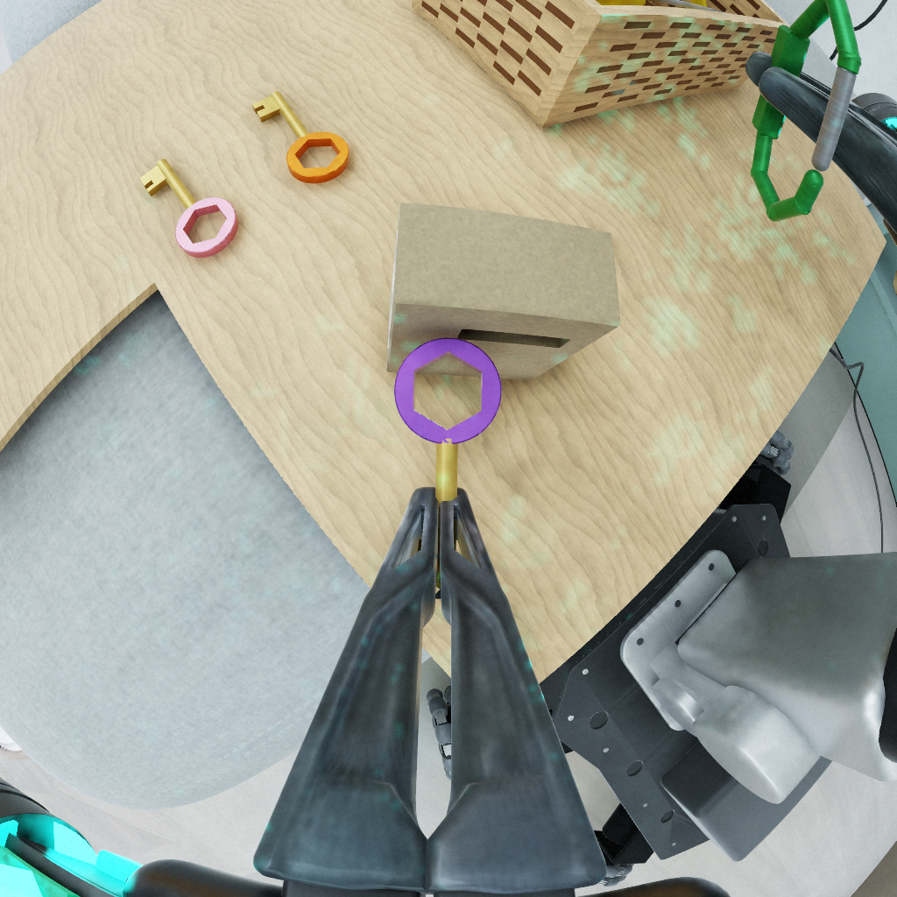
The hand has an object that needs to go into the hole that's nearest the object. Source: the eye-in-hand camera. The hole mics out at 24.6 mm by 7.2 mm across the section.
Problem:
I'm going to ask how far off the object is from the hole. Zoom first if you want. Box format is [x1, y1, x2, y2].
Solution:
[240, 150, 650, 560]
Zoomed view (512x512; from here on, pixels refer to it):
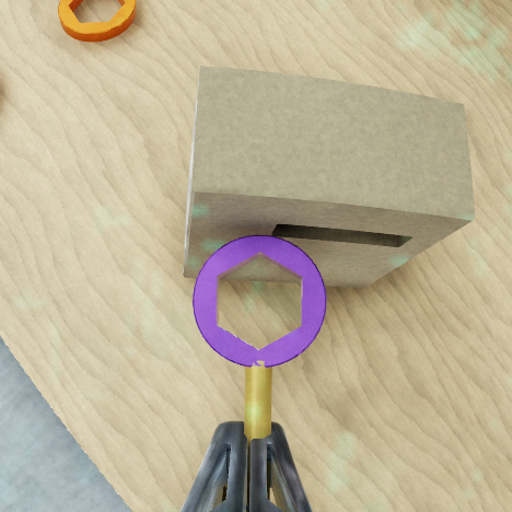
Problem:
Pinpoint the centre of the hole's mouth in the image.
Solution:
(342, 235)
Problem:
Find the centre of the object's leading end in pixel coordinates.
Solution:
(261, 237)
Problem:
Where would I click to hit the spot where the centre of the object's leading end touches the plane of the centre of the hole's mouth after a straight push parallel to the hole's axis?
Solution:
(261, 226)
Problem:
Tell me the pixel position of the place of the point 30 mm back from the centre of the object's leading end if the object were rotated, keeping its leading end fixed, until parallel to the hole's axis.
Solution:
(257, 416)
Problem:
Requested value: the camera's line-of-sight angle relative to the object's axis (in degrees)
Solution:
79°
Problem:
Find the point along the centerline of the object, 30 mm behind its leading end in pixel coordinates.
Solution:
(257, 415)
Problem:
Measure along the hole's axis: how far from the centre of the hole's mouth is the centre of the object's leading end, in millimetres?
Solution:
1.9 mm
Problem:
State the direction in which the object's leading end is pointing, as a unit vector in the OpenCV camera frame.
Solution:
[0.02, -1.00, -0.05]
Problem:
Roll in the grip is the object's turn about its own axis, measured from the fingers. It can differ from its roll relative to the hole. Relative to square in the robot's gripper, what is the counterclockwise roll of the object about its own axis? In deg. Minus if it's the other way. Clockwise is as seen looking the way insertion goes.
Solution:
1
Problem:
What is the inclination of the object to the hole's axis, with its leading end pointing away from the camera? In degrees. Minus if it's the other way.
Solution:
-7
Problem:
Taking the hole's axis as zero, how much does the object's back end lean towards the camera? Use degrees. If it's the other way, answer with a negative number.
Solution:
-7
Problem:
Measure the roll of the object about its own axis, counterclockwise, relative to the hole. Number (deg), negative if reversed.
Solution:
10
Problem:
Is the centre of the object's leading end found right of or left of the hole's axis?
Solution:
Left
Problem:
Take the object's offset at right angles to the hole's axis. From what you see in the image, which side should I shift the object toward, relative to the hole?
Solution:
The right
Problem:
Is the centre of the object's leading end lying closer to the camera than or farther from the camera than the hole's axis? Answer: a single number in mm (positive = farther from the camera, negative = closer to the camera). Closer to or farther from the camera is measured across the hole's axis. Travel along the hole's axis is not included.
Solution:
-4.9
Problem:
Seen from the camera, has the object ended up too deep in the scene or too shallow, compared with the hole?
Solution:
Too shallow
